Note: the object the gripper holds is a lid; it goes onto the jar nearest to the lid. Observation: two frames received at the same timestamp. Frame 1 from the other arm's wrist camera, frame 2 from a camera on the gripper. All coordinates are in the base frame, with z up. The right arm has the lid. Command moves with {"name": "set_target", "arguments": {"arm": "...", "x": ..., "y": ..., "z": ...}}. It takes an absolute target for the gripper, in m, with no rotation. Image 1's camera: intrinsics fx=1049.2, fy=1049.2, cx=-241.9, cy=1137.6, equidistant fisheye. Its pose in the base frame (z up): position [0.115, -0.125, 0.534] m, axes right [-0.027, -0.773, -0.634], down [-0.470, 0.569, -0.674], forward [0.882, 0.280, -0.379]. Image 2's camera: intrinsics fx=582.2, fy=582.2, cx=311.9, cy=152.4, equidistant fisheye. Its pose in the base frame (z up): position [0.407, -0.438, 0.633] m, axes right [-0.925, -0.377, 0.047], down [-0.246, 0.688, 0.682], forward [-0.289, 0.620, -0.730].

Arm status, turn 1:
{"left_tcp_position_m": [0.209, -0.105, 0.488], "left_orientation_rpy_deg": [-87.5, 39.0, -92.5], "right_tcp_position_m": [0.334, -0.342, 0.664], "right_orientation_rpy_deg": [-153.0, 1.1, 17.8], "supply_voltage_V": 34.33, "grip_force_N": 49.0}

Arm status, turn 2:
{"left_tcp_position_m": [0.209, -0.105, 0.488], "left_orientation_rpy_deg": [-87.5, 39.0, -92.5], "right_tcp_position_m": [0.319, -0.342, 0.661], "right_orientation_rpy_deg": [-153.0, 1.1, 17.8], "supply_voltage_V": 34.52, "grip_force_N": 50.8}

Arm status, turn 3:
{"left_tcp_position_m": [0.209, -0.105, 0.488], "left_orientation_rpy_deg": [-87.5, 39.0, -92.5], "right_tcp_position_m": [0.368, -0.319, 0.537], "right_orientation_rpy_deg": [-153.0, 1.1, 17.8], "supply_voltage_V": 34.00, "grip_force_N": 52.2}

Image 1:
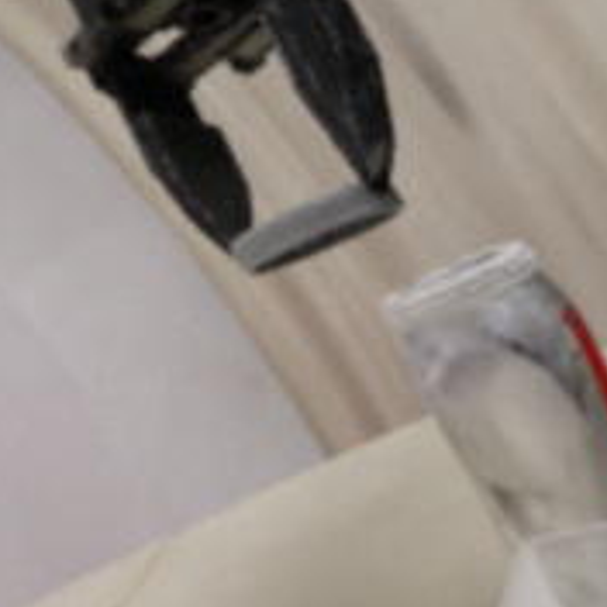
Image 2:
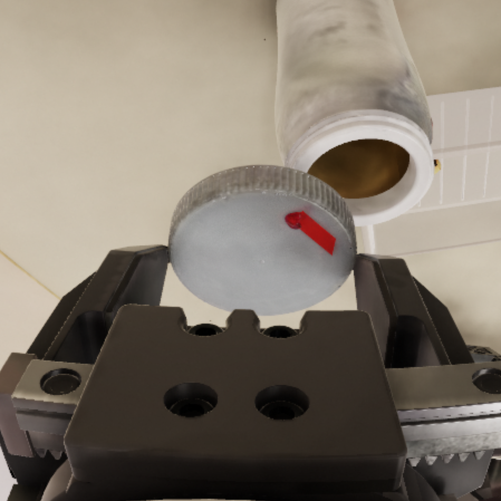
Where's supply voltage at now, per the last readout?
34.00 V
